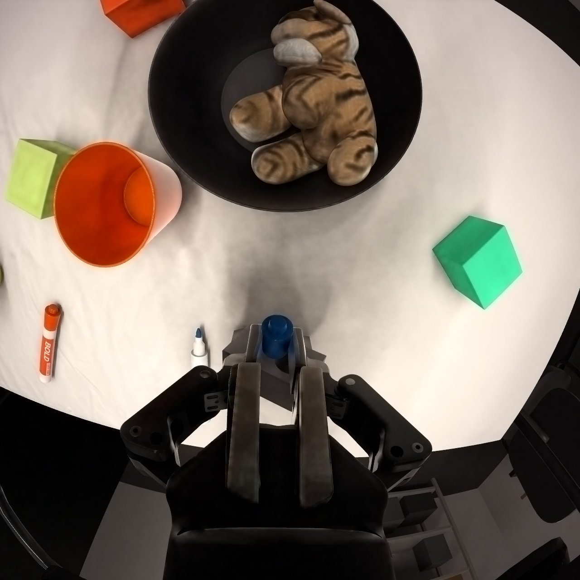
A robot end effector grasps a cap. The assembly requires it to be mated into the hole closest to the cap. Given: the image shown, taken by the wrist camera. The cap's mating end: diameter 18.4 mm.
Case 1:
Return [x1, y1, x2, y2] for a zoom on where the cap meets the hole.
[240, 300, 350, 410]
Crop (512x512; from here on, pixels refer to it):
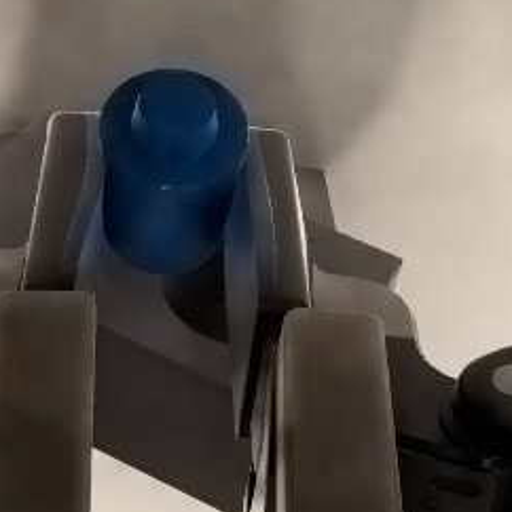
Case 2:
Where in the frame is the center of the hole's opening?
[243, 283]
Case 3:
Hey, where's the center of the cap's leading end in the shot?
[162, 225]
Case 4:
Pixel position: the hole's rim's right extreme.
[324, 296]
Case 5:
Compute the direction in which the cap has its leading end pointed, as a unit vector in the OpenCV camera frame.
[-0.10, 0.68, 0.73]
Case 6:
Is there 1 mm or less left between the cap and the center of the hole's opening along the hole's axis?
No
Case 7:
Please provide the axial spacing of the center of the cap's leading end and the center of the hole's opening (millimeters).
7.9 mm
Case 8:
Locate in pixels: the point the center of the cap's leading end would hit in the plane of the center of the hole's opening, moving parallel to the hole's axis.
[157, 263]
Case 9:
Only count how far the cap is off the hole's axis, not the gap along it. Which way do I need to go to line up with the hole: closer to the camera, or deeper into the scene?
Closer to the camera.
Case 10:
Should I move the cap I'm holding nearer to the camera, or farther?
I should move it nearer.
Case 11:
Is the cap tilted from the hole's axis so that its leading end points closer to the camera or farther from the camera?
Farther
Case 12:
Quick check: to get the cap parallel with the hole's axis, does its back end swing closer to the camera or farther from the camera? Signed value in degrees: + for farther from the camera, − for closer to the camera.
14
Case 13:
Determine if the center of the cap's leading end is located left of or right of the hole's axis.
Left
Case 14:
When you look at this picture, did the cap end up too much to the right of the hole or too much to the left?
left
